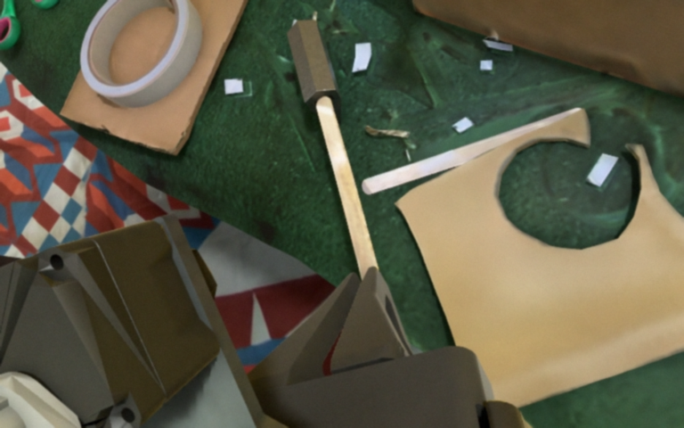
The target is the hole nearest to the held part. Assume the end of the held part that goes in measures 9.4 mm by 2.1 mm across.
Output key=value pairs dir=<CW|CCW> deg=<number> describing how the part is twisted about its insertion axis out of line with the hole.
dir=CCW deg=18.7
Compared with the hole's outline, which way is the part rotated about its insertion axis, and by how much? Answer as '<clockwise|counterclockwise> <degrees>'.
counterclockwise 18.7
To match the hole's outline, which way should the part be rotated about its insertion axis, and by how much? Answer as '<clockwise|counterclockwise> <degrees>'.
clockwise 18.7
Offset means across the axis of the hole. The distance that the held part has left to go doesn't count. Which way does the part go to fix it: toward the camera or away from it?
Away from the camera, 5.7 mm.
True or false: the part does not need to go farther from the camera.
False
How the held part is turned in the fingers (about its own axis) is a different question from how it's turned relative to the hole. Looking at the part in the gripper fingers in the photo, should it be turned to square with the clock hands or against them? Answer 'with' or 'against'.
with
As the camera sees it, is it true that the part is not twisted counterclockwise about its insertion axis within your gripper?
No
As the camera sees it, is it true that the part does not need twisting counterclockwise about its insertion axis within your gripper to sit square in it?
Yes
